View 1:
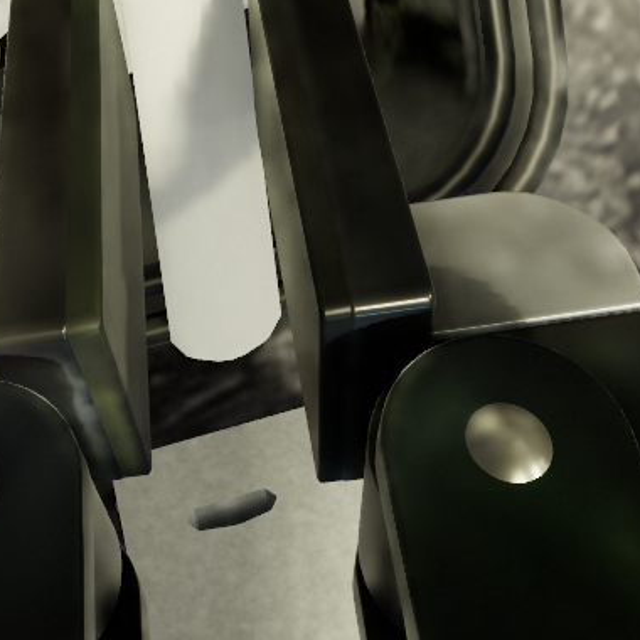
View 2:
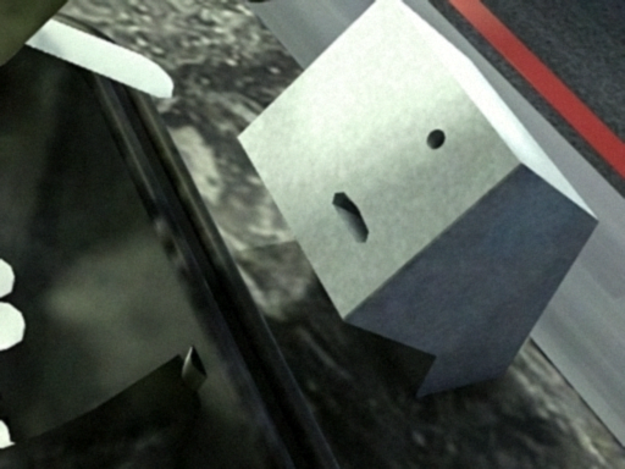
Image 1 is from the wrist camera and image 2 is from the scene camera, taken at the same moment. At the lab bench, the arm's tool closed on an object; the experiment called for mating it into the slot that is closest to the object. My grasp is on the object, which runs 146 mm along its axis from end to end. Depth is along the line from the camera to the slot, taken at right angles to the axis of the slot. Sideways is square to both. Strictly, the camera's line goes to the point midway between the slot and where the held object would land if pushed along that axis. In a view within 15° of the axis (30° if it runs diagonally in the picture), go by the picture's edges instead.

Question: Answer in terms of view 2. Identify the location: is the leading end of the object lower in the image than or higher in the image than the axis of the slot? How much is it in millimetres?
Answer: 6.6 mm higher
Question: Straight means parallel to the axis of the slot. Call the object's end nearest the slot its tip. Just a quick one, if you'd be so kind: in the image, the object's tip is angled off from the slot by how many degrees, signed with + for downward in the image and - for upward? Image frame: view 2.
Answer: -7°
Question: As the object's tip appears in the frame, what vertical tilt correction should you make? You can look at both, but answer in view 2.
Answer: Tip tilted down
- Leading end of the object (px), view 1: (232, 354)
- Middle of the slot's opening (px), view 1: (232, 511)
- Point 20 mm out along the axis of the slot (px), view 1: (221, 468)
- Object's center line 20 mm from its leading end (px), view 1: (212, 243)
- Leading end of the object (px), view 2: (169, 82)
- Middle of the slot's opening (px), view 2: (351, 216)
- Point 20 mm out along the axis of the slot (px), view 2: (301, 190)
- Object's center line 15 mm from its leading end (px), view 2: (104, 57)
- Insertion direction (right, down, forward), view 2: [0.57, 0.27, 0.78]
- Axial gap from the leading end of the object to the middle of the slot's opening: 66.1 mm
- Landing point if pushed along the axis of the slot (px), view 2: (359, 188)
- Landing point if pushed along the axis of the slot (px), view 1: (265, 534)
